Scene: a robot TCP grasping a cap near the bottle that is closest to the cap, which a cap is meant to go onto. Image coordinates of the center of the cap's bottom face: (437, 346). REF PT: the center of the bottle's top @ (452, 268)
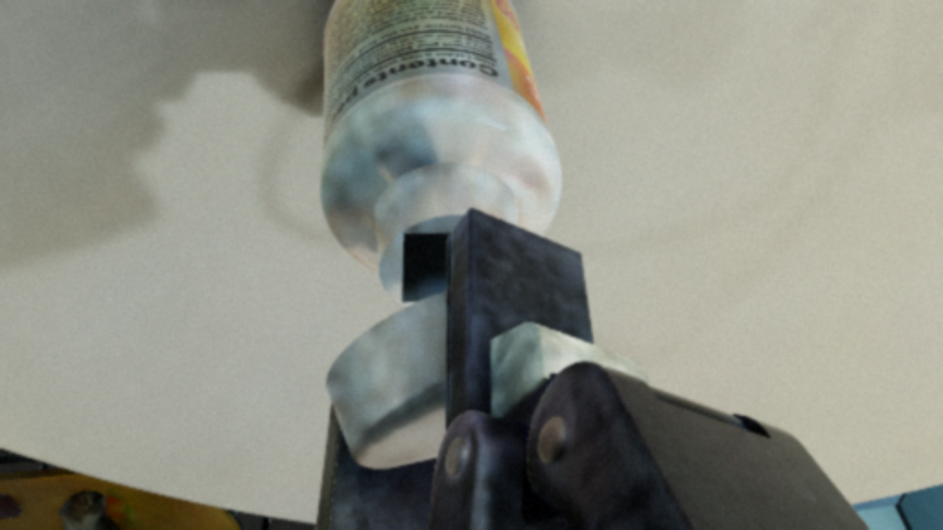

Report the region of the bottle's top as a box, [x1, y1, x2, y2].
[379, 215, 524, 315]

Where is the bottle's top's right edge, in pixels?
(525, 259)

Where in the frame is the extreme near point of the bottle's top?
(446, 214)

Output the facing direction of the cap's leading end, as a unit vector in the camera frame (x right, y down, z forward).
[-0.40, -0.81, 0.44]

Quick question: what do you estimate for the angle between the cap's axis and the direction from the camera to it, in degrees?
68°

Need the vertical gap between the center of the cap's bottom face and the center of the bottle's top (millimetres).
32.7 mm

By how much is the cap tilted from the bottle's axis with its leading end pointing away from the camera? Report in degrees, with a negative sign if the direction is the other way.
-16

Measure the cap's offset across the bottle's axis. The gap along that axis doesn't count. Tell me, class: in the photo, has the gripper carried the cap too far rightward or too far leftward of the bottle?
It has carried it too far leftward.

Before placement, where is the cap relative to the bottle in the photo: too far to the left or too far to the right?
It's too far to the left.

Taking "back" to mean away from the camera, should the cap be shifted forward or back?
back

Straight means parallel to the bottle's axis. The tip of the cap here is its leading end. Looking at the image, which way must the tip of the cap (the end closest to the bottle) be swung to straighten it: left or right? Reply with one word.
right

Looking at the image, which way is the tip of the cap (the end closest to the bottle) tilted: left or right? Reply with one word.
left

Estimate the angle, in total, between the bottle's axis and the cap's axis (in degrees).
23°
